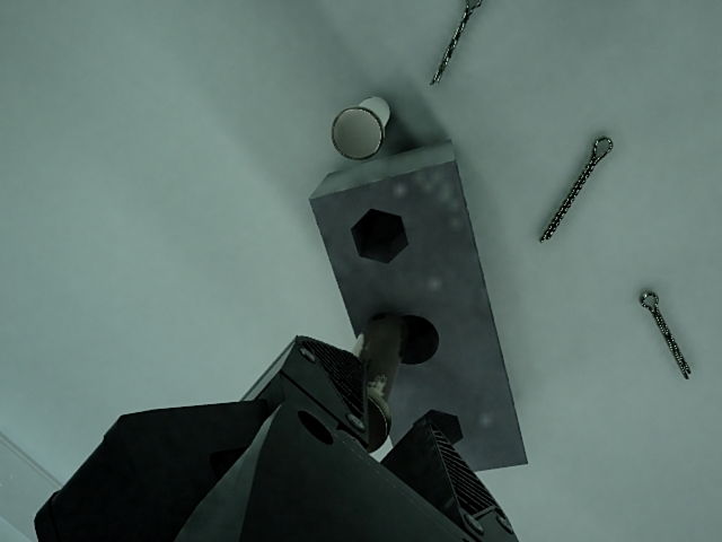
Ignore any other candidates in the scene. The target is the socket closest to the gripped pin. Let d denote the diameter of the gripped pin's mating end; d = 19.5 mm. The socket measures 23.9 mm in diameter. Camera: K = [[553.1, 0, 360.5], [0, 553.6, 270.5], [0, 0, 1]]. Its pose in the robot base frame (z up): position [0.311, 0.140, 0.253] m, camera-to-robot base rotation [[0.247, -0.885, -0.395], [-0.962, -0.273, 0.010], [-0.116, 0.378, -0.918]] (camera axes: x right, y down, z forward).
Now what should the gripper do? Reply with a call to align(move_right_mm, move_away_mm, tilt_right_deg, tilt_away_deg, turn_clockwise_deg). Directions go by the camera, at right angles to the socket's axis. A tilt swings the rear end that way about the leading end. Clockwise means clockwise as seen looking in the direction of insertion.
align(10.5, 3.1, 7, 1, 0)
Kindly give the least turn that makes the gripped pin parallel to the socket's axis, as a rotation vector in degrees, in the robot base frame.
[7, 0, 0]
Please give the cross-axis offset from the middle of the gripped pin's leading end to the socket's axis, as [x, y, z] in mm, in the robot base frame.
[-1.2, -10.9, 0.0]
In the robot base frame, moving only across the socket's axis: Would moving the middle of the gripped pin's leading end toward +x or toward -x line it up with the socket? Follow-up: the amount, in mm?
1.2 mm -x
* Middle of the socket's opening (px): (410, 340)
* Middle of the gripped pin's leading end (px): (386, 332)
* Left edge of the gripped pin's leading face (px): (364, 328)
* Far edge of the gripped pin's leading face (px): (384, 353)
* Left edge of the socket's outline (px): (382, 336)
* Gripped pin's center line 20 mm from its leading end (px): (376, 355)
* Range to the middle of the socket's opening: 23.8 cm
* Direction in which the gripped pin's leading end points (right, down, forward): [0.23, -0.34, 0.91]
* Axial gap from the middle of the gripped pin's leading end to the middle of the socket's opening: 1.7 mm
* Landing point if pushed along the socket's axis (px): (386, 330)
